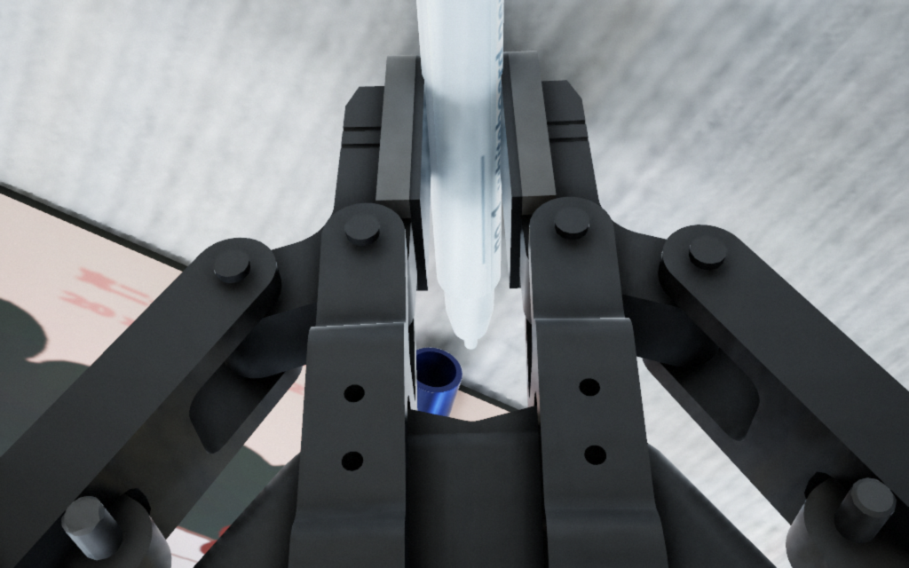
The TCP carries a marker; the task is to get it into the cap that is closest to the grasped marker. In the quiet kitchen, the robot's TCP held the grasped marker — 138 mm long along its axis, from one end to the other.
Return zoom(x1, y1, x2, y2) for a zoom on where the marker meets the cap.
zoom(350, 230, 570, 450)
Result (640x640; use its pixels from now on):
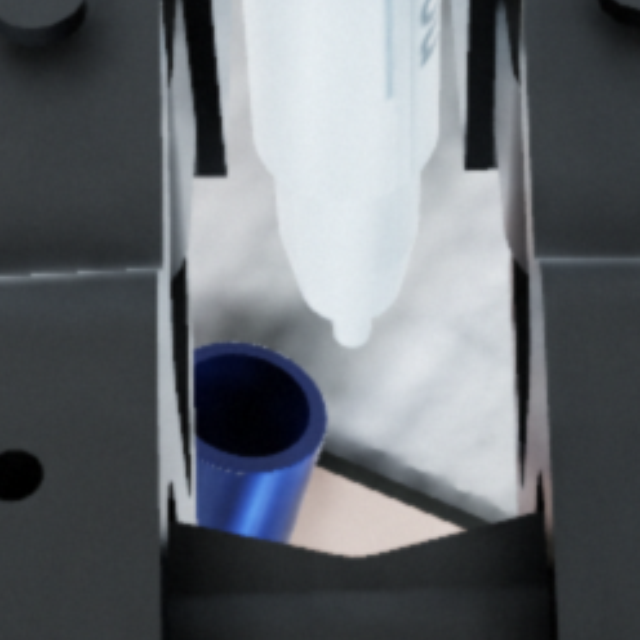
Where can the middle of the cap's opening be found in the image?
(243, 404)
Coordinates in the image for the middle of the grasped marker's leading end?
(351, 332)
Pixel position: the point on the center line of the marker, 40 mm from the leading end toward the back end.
(341, 7)
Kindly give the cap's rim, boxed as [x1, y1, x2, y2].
[177, 353, 309, 457]
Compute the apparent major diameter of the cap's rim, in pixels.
135 px
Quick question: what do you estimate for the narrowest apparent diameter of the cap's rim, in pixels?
100 px
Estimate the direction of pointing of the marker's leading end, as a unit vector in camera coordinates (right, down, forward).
[0.03, 0.62, 0.79]
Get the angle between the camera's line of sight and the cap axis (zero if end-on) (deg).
42°
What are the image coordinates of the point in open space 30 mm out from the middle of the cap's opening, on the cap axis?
(313, 156)
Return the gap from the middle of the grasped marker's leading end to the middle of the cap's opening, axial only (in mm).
14.5 mm
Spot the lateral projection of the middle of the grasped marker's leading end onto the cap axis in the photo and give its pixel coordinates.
(275, 290)
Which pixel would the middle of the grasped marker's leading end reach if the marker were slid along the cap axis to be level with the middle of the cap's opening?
(316, 446)
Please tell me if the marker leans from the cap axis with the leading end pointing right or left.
right
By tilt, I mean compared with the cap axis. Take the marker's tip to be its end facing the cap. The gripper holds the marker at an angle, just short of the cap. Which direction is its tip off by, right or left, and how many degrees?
Right, 11 degrees
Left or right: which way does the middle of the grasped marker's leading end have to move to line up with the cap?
left
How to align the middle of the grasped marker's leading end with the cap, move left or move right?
left
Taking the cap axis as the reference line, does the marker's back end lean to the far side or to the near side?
near side
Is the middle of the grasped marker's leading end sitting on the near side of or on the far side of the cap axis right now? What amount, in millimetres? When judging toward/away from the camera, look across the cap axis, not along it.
near side, 2.2 mm
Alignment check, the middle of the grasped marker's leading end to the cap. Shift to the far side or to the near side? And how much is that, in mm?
far side, 2.2 mm
